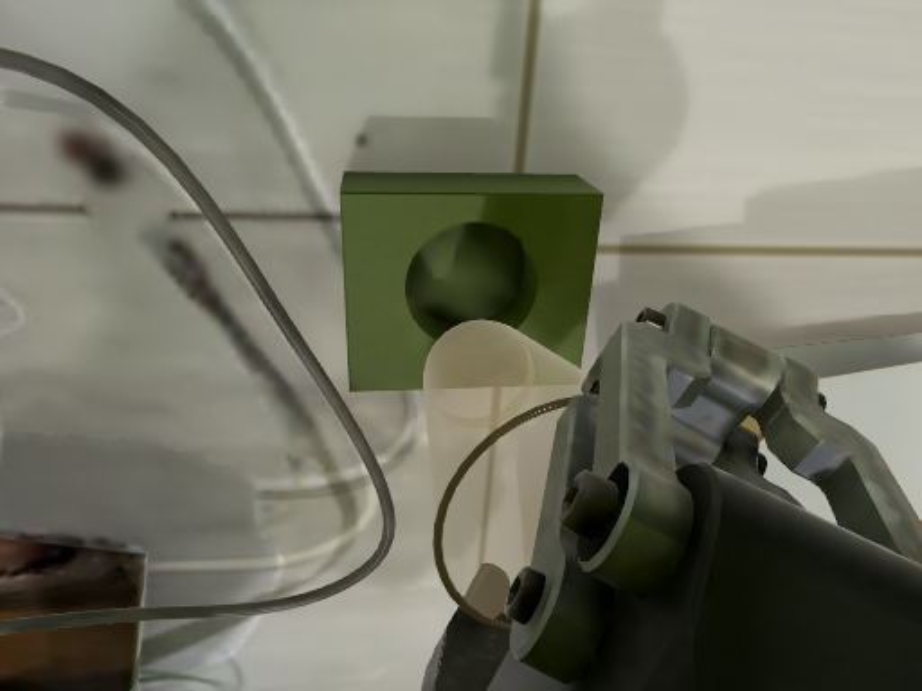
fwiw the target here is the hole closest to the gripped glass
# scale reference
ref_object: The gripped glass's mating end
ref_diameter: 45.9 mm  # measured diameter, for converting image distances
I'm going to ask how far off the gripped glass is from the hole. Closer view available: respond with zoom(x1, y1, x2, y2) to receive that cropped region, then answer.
zoom(260, 100, 750, 590)
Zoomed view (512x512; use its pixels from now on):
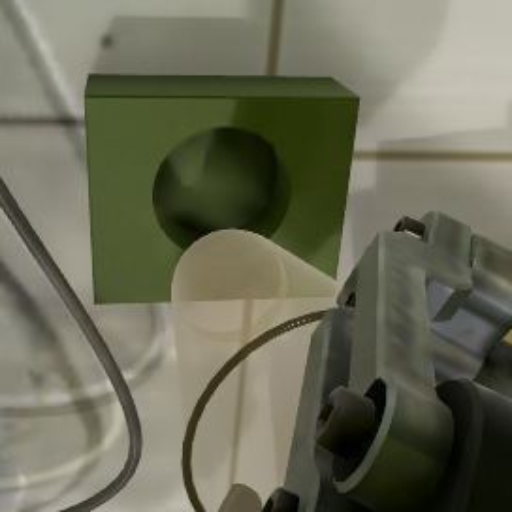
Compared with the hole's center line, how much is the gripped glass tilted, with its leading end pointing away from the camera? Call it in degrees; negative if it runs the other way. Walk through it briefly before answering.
If it were straight, the gripped glass would be seen about 30° from end-on
It's seen about 27° from end-on
Its tail end leans 30 - 27 = 3° nearer to the camera, so its leading end points further from the camera
So: 3
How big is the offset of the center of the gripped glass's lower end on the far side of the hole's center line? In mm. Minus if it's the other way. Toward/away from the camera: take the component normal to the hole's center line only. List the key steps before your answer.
Leading end at (227, 282), hole at (222, 195)
Gap along the axis ≈ 5.3 mm
Pushed straight in, it lands at (225, 275)
Its miss has a component of 75.8 px further from the camera
Scale that way ≈ 2.6 px/mm
Offset = 75.8 / 2.6 = 29.2 mm
So: 29.2
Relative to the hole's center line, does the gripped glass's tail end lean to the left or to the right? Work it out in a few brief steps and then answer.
Leading end at (227, 282)
50 mm back along its center line: (270, 350)
If it were straight, that would be at (253, 365)
The difference has a component of 20.7 px to the right
At about 3.55 px/mm, that's 20.7 / 3.55 = 5.8 mm
Its tail end leans asin(5.8 / 50) = 7° that way, so its leading end points to the left
So: Right
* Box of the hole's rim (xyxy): [152, 126, 291, 258]
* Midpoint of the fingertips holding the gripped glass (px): (302, 386)
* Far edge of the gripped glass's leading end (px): (244, 328)
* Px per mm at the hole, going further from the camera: 2.8
